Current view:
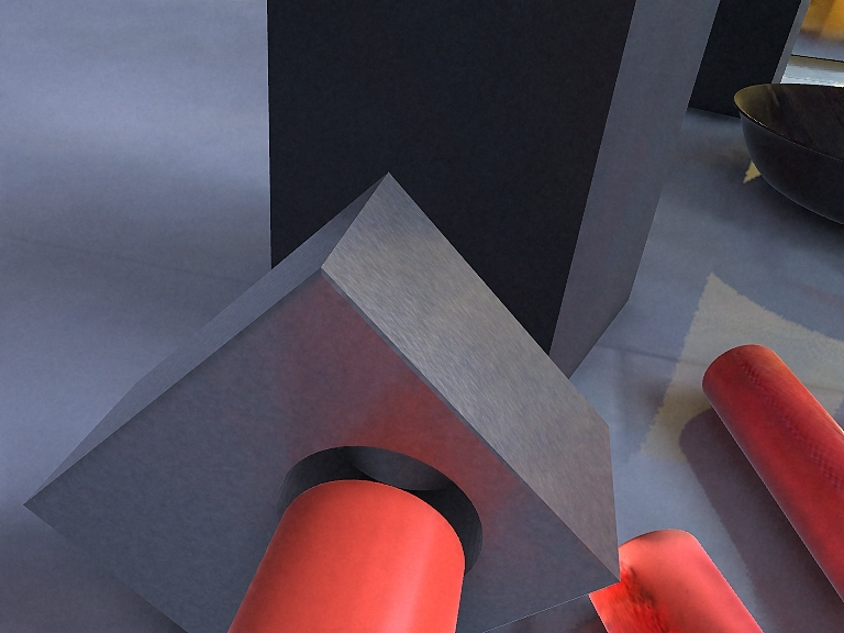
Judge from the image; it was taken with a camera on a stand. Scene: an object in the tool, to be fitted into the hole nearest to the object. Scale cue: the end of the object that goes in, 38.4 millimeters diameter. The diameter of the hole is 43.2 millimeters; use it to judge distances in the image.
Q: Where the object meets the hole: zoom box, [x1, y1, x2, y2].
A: [200, 293, 540, 633]
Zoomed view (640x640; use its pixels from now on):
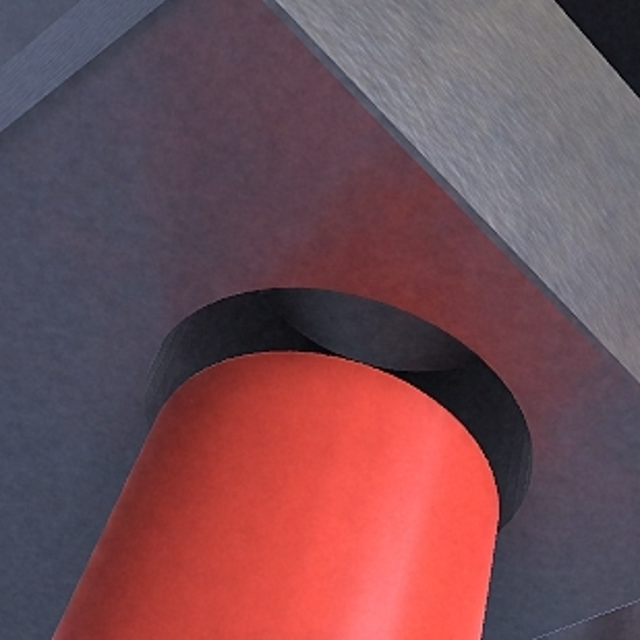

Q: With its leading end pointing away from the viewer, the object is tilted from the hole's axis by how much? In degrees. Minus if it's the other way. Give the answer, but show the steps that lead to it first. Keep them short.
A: If it were straight, the object would be seen about 51° from end-on
It's seen about 50° from end-on
Its rear end leans 51 - 50 = 1° toward the viewer, so its leading end points away from the viewer
=> 1

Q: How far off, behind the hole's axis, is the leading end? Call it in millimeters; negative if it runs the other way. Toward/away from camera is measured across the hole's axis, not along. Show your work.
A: Leading end at [324, 480], hole at [334, 438]
Gap along the axis ≈ 3.3 mm
Pushed straight in, it lands at [331, 456]
Its miss has a component of 17.4 px away from the viewer
Scale that way ≈ 6.18 px/mm
Offset = 17.4 / 6.18 = 2.8 mm
=> 2.8
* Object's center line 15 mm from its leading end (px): [286, 599]
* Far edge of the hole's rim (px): [297, 558]
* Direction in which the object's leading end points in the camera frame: [0.18, -0.48, 0.86]
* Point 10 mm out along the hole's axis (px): [311, 513]
